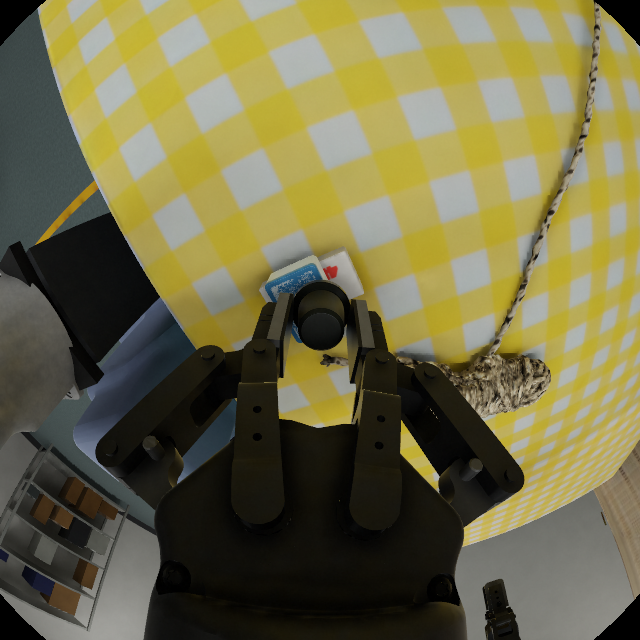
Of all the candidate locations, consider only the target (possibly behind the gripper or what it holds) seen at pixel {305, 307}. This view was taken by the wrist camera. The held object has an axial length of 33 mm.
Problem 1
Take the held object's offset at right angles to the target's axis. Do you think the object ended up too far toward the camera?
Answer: Yes
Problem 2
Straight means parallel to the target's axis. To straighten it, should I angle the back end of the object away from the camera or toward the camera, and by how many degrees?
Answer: Away from the camera, 10 degrees
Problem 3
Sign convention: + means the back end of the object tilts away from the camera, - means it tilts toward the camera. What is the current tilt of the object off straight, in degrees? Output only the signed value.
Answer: -10
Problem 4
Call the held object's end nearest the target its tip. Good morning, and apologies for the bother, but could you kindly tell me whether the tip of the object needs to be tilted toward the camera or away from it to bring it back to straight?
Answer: Toward
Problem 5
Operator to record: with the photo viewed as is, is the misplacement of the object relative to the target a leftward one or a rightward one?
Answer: Rightward
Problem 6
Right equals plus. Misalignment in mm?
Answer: 8 mm
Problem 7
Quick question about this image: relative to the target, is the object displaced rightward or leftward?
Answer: It's displaced rightward.
